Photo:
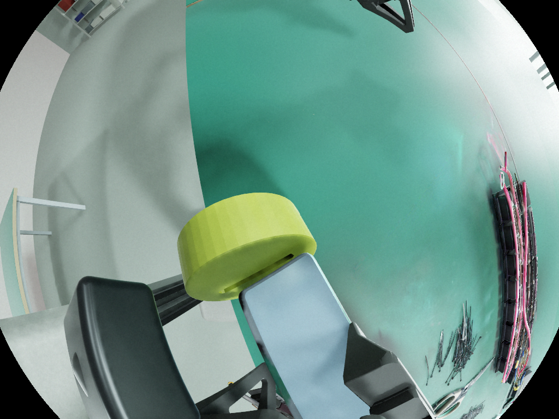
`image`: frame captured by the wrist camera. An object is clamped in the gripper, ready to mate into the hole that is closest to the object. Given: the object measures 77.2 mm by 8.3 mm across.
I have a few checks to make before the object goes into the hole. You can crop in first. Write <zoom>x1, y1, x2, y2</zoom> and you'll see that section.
<zoom>120, 149, 390, 419</zoom>
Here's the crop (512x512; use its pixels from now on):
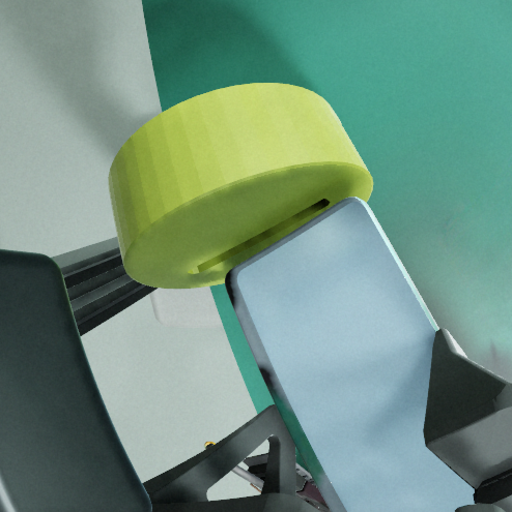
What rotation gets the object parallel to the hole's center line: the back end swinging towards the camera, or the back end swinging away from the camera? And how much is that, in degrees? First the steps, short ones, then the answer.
If it were straight, the object would be seen about 72° from end-on
It's seen about 71° from end-on
Its back end leans 72 - 71 = 1° towards the camera, so its leading end points away from the camera
So: away, 1 degree
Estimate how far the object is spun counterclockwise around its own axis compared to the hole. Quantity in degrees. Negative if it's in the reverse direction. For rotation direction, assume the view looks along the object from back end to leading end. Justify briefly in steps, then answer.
Across its leading end, its midline runs from (228, 271) to (351, 194)
Matched to the hole, that would run from (222, 270) to (355, 197)
So it's rolled about 8° counterclockwise
So: 8
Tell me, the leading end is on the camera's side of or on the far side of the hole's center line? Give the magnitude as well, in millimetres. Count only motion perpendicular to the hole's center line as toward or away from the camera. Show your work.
Leading end at (286, 236), hole at (255, 240)
Gap along the axis ≈ 7.7 mm
Pushed straight in, it lands at (279, 222)
Its miss has a component of 8.3 px towards the camera
Scale that way ≈ 0.73 px/mm
Offset = 8.3 / 0.73 = 11.4 mm
So: camera's side, 11.4 mm
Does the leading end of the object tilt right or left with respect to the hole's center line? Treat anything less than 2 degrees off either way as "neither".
neither
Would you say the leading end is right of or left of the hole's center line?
right
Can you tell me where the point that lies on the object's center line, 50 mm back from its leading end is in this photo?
(335, 339)
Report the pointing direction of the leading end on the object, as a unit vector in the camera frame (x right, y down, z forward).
[-0.41, -0.73, 0.55]
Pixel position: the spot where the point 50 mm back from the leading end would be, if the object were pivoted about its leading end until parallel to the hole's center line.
(333, 340)
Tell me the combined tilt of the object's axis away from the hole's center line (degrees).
1 degree
